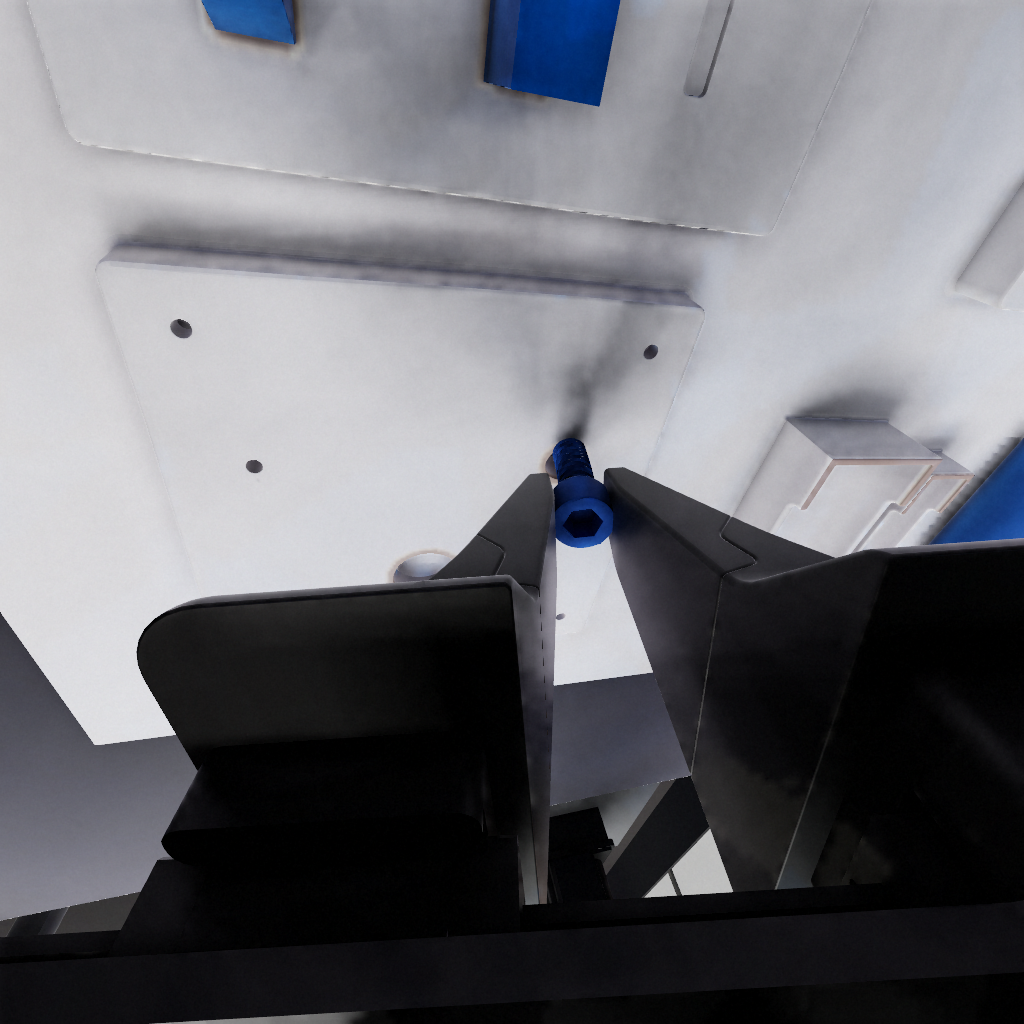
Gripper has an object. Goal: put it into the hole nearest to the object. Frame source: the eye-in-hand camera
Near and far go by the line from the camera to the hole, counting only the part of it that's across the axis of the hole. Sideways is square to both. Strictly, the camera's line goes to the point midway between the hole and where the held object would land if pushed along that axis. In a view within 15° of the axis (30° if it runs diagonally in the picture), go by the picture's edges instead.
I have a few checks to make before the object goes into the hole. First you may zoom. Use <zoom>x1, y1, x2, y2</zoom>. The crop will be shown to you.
<zoom>500, 400, 660, 560</zoom>
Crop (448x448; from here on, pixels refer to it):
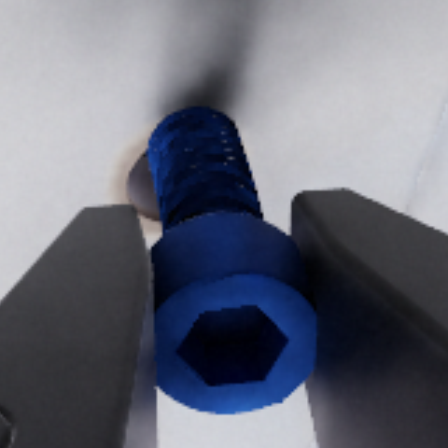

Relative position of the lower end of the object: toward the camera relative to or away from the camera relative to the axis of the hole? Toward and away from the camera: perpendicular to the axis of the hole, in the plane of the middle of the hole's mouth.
Toward

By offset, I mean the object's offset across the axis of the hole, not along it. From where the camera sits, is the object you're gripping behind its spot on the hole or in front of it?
In front

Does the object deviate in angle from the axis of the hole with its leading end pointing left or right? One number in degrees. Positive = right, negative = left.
+9

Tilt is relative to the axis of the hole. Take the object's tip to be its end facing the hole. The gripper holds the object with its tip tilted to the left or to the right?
The tip is tilted to the right.

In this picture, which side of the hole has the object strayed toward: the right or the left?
It has strayed toward the right.

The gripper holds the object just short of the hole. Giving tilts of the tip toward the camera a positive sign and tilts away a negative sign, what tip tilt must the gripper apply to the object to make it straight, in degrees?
+11°

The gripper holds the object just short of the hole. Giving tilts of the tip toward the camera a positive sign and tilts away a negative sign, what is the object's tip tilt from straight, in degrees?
-11°
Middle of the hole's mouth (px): (176, 179)
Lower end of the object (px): (193, 145)
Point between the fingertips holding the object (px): (196, 267)
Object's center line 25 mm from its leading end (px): (228, 319)
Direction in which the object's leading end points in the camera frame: [-0.01, -0.59, 0.81]
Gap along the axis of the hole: 2 mm
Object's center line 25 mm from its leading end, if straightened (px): (300, 342)
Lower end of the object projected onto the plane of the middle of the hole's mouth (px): (186, 130)
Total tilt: 14°
